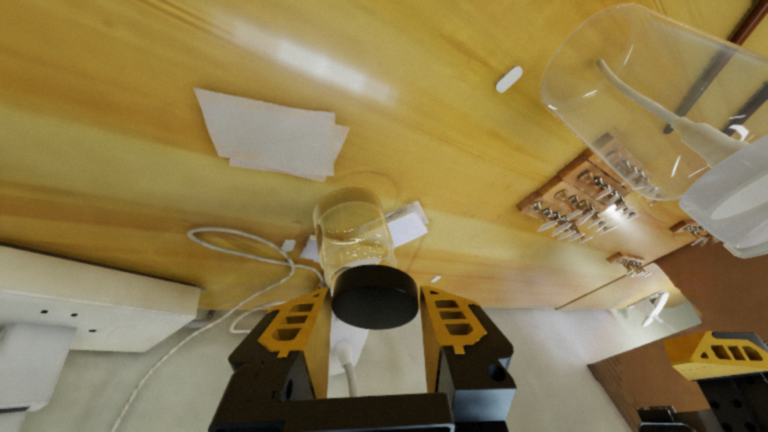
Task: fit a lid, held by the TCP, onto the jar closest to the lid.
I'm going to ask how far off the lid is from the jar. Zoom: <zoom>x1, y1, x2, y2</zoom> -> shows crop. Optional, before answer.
<zoom>270, 210, 410, 350</zoom>
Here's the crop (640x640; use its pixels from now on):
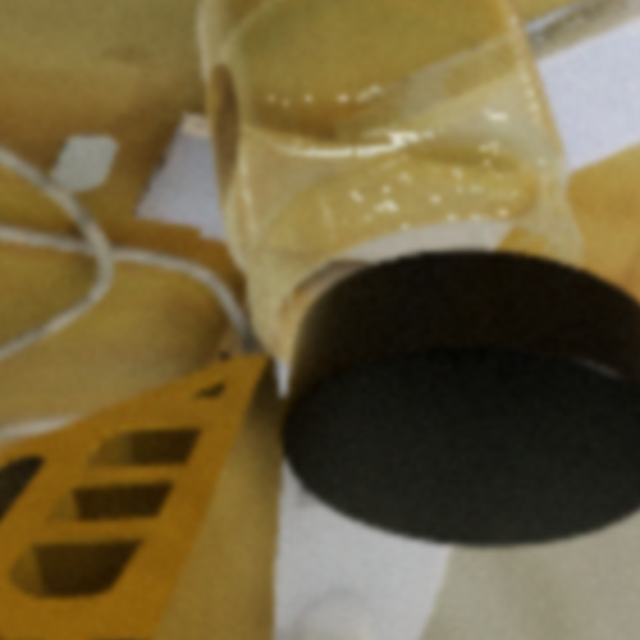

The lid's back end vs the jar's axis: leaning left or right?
left

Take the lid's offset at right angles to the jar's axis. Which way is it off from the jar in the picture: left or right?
Right

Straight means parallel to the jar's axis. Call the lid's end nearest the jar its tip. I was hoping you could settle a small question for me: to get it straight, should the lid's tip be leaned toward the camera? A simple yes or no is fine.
Yes

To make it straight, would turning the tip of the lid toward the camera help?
Yes

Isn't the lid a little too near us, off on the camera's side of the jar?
Yes

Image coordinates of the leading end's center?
(483, 360)

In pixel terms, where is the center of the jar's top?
(424, 303)

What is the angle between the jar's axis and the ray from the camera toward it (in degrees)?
64

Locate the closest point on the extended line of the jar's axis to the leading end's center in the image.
(442, 382)

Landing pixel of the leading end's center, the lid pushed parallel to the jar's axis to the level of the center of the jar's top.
(463, 281)
